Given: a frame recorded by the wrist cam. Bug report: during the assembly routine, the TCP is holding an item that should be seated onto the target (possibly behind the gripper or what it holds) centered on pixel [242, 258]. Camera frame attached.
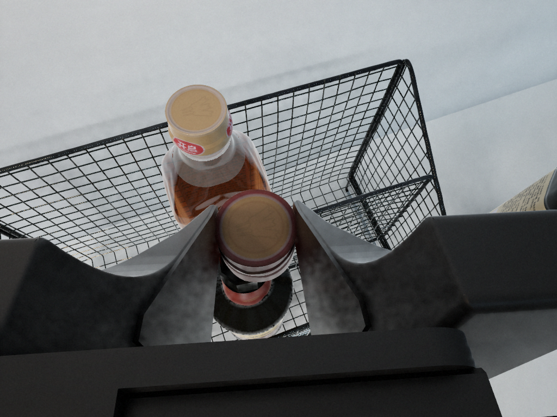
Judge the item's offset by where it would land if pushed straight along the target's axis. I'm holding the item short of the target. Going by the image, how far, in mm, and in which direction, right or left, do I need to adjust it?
8.6 mm, left
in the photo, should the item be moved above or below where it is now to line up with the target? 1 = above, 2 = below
1
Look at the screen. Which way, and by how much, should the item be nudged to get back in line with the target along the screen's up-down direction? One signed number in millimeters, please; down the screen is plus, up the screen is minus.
-1.6 mm
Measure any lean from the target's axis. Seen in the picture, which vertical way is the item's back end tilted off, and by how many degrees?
Up, 2°
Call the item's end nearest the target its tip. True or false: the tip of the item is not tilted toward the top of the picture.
True
